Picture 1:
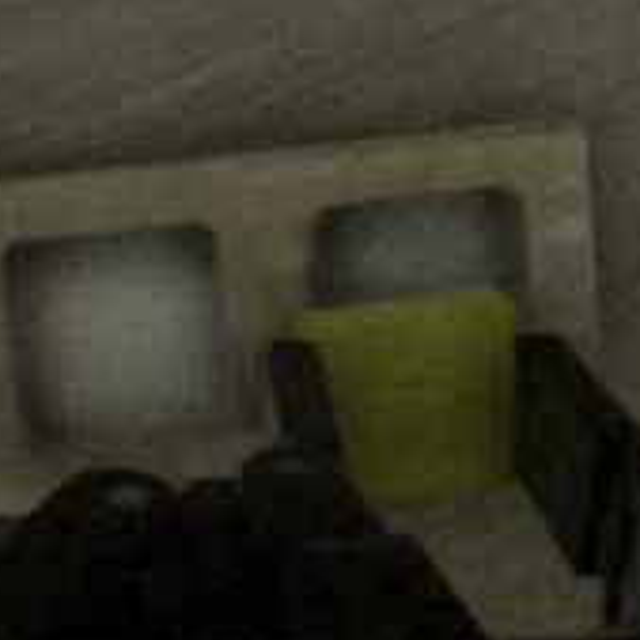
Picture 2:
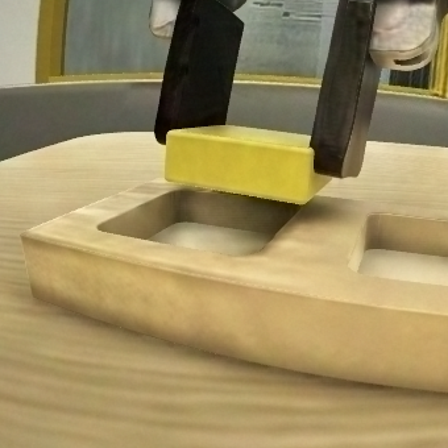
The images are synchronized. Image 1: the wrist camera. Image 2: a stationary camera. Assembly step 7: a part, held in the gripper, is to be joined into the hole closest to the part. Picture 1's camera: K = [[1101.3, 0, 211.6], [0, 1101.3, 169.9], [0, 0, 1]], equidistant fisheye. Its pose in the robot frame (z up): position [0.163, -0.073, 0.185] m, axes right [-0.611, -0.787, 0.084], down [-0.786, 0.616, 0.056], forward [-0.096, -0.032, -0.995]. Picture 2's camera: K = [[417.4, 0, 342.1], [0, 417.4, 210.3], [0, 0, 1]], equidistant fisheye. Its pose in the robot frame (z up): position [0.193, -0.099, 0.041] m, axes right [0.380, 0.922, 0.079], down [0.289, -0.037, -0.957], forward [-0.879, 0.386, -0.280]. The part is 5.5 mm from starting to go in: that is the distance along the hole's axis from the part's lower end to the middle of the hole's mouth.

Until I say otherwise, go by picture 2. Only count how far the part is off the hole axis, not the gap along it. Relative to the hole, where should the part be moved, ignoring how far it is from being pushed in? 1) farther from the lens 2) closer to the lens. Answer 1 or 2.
2
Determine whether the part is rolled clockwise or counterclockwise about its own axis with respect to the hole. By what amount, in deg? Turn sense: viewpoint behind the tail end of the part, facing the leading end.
counterclockwise, 1°
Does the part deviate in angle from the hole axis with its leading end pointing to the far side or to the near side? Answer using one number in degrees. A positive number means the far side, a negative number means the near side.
-1
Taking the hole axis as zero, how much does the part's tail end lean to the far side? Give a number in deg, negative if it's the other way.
1
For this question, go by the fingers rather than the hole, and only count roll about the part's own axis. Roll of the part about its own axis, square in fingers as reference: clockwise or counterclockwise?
counterclockwise
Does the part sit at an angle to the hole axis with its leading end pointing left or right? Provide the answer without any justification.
left
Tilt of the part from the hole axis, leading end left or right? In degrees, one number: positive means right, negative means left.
-4
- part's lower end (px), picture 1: (404, 388)
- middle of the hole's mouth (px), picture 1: (429, 304)
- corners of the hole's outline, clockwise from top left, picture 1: (313, 206), (523, 182), (536, 393), (332, 425)
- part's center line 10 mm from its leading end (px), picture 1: (417, 407)
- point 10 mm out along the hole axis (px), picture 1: (447, 315)
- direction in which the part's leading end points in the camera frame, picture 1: [-0.04, -0.10, 0.99]
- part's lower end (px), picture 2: (254, 181)
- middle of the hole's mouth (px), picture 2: (205, 214)
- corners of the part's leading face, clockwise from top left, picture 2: (161, 181), (220, 164), (332, 181), (305, 206)
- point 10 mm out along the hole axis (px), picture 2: (205, 168)
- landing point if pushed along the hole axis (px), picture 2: (254, 204)
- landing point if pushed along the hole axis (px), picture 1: (396, 380)
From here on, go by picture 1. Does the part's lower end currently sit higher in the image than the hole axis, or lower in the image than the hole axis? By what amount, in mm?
lower, 12.5 mm
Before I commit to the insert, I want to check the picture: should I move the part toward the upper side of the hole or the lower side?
Move it toward the upper side in the picture.
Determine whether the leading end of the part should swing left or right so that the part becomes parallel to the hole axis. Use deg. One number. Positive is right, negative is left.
-3
